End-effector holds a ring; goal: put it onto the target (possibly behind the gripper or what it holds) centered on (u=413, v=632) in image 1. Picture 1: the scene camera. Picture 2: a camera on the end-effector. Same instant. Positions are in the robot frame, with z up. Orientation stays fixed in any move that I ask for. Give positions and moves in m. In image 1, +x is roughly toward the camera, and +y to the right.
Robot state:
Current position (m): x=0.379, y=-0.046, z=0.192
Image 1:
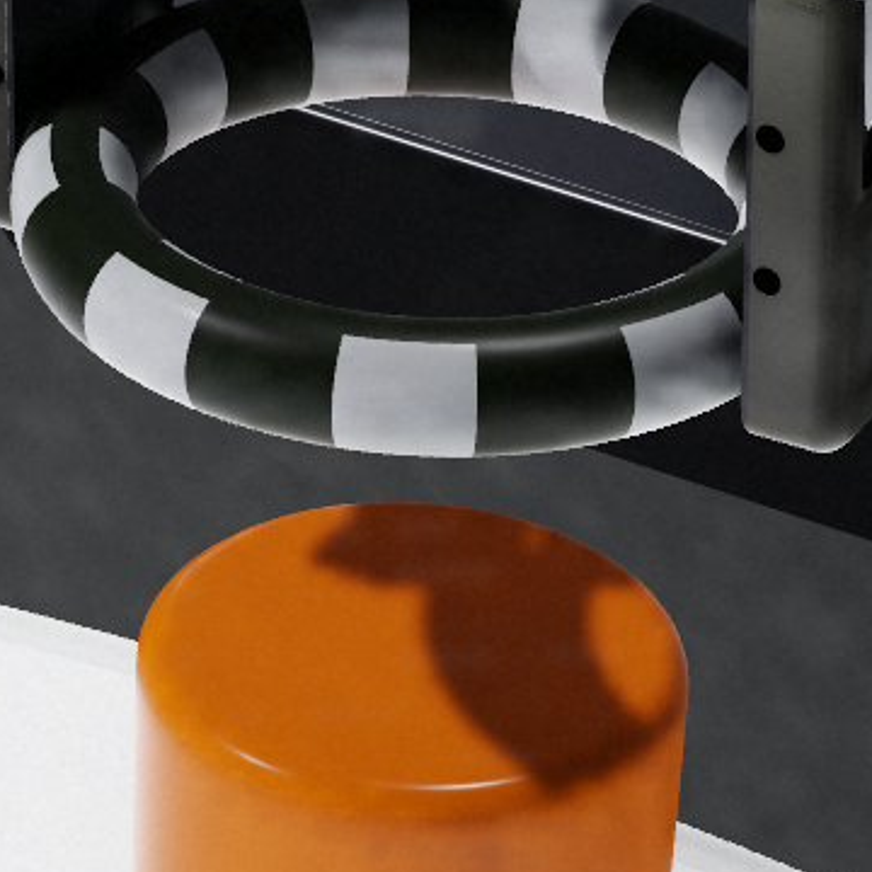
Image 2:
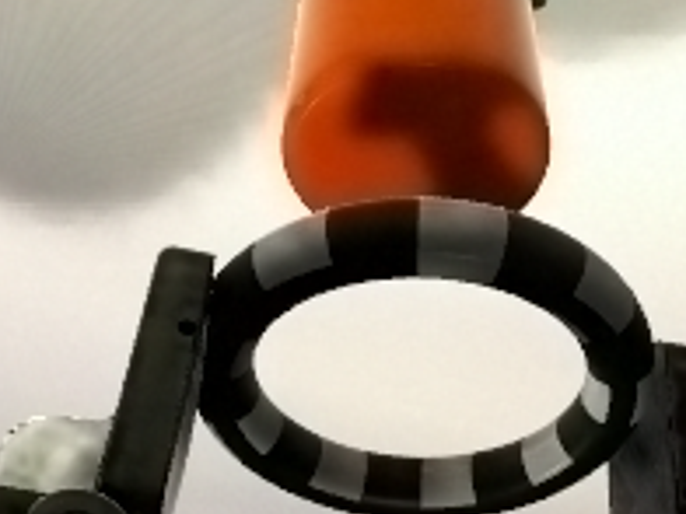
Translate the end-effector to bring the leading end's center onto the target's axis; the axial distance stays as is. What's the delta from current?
x=-0.002, y=0.000, z=0.000

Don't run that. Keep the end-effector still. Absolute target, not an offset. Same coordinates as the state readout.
x=0.379, y=-0.046, z=0.192
